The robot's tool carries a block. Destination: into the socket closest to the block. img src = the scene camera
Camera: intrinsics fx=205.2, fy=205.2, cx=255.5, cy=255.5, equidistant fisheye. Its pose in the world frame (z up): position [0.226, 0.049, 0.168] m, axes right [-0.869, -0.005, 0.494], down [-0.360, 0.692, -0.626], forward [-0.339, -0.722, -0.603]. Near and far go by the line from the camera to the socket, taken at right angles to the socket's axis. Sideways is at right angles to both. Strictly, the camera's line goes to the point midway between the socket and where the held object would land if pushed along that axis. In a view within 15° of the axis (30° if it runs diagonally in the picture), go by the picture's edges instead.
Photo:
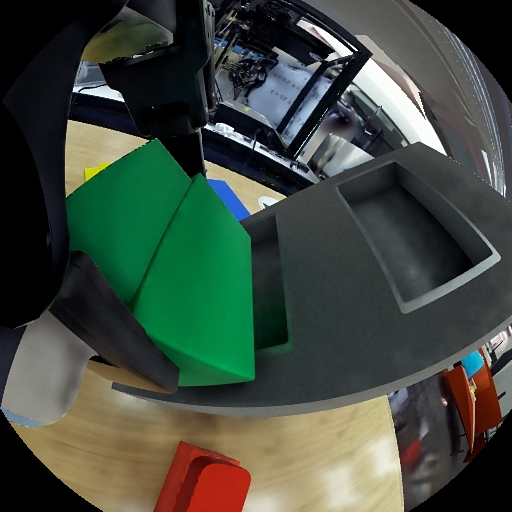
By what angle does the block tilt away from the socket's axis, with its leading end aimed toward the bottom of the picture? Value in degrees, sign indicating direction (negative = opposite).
1
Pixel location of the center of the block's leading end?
[218, 304]
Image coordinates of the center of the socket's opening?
[242, 276]
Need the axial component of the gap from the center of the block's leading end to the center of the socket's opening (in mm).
4.4 mm
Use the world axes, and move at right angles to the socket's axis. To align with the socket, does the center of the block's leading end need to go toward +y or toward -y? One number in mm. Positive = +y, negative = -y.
-14.1
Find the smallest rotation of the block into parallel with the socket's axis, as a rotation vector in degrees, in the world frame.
[0, 1, 0]
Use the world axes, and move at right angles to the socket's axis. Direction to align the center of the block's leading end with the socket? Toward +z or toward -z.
+z
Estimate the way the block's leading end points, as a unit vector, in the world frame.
[-0.86, 0.00, -0.50]
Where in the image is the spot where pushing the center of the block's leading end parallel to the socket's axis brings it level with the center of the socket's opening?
[224, 309]
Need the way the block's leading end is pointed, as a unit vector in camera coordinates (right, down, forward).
[0.50, 0.62, 0.60]
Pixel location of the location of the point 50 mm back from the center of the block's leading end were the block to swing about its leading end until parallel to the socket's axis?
[112, 211]
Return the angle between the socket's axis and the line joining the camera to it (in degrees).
52°
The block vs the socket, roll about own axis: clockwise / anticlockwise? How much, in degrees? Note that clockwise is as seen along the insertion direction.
Anticlockwise, 3°
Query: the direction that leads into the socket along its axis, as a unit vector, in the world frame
[-0.87, 0.00, -0.49]
